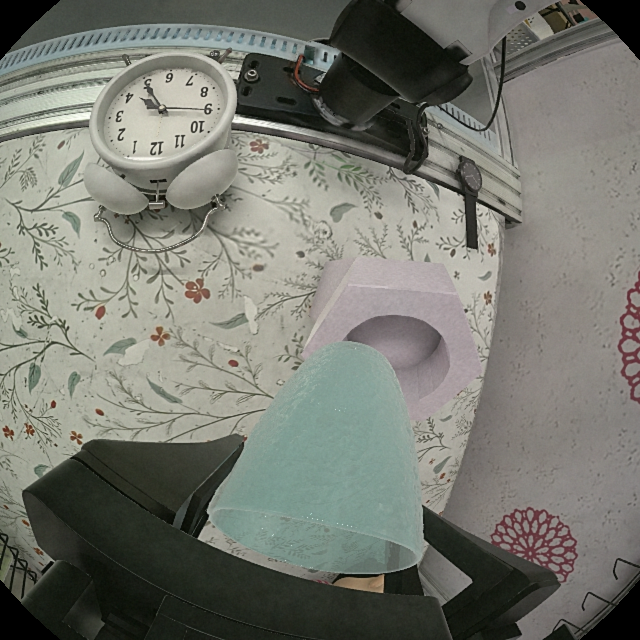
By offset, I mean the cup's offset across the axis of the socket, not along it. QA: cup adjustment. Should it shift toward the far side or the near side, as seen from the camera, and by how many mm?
Near side, 2 mm
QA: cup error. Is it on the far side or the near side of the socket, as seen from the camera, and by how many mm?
Far side, 2 mm
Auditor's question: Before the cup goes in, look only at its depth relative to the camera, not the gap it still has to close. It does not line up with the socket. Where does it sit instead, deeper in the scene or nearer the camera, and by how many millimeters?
Deeper in the scene, 2 mm
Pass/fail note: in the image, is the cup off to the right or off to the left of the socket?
Off to the left
